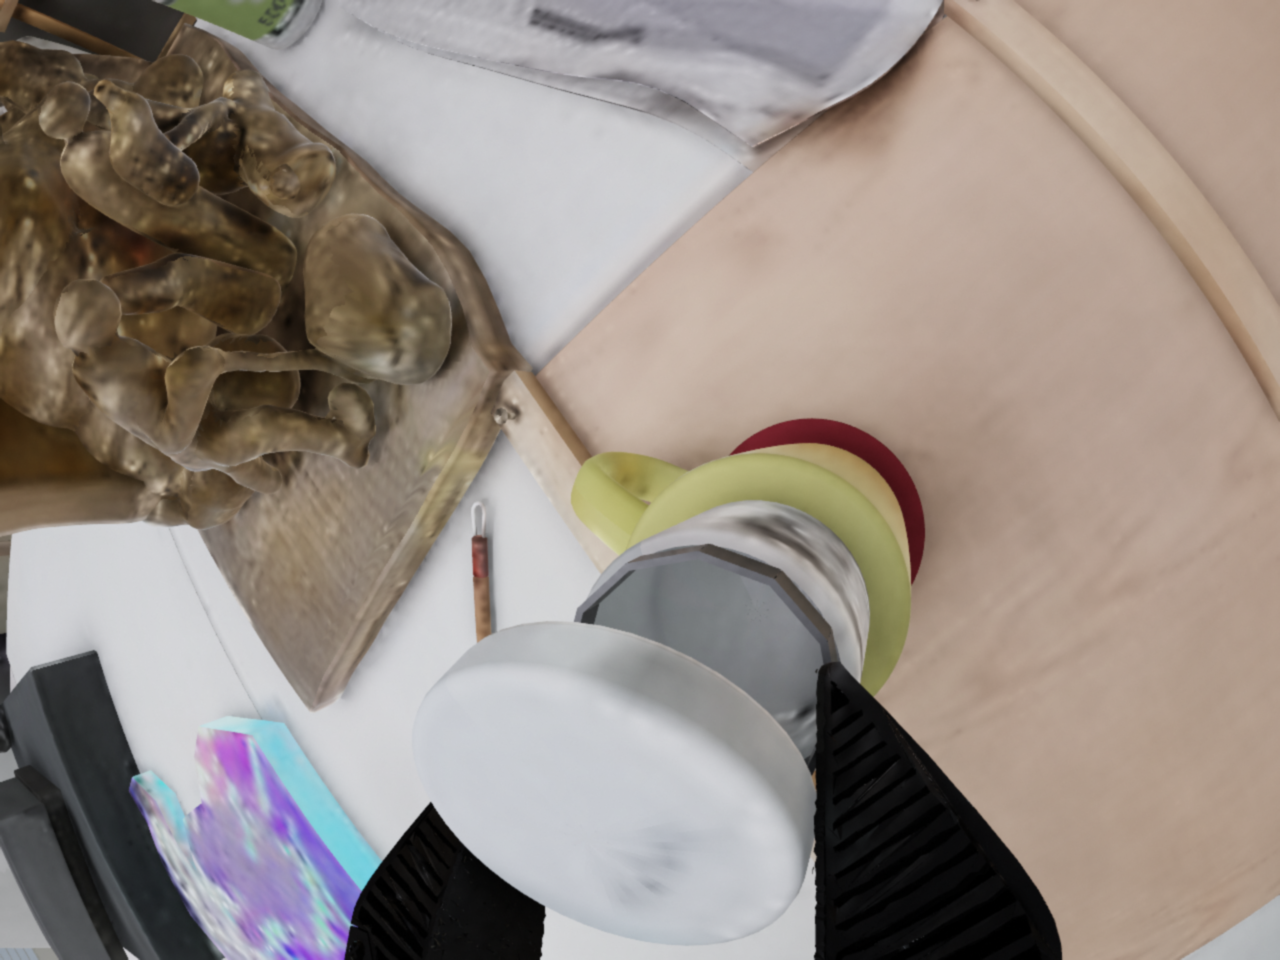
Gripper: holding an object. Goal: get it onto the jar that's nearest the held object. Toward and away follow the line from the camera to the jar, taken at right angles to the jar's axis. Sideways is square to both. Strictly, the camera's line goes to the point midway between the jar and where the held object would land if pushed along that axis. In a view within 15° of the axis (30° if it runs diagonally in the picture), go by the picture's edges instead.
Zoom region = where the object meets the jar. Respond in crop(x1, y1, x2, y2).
crop(300, 240, 1020, 960)
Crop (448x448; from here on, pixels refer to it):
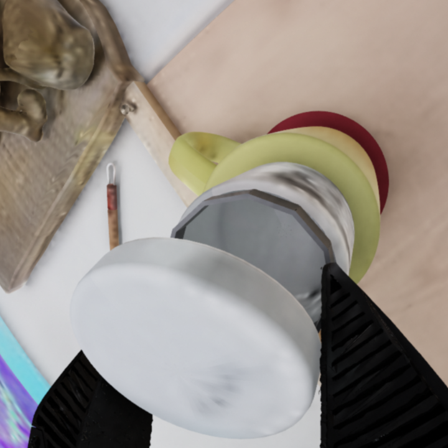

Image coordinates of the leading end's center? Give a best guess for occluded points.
(196, 339)

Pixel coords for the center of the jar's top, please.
(244, 282)

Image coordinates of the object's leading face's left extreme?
(94, 271)

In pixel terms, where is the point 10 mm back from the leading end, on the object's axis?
(179, 370)

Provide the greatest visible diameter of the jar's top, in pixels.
177

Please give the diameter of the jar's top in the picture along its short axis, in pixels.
155

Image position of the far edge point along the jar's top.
(199, 337)

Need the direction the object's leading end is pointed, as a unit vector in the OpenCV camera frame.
[0.35, -0.36, 0.86]

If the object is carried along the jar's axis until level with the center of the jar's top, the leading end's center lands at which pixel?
(234, 295)

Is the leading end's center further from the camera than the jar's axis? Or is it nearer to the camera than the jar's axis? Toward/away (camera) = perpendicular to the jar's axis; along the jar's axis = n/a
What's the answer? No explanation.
Further

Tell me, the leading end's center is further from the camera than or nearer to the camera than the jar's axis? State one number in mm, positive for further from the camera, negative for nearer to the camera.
5.4

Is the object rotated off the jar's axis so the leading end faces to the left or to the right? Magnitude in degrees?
9° left

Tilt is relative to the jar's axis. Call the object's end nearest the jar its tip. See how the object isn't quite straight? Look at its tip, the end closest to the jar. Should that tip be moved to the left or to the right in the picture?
Right

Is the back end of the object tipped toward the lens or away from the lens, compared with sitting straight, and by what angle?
Away from the lens, 13°

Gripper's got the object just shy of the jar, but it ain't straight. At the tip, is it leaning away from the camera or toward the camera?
Toward
